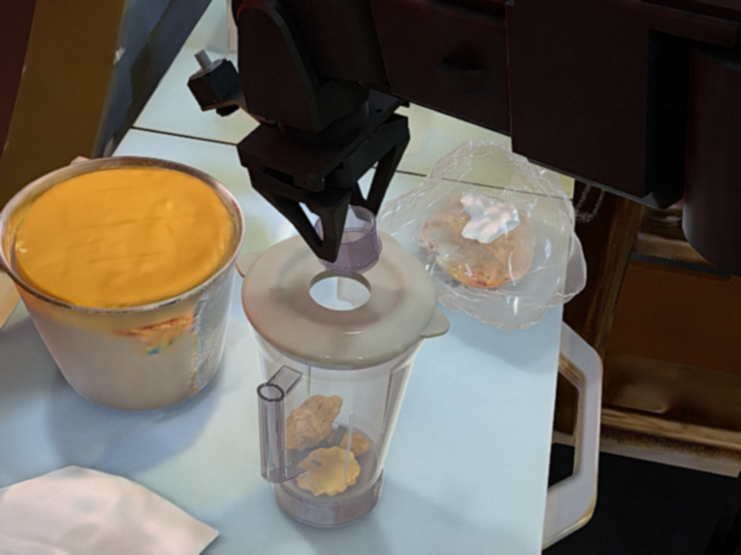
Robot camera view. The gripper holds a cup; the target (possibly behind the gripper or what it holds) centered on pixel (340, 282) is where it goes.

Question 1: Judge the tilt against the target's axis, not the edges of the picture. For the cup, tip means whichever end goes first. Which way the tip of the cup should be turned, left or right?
It should be turned to the left.
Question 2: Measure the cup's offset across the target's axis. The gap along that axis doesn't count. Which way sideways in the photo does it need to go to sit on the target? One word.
left
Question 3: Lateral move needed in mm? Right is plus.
-6 mm
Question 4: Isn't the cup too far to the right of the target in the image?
Yes
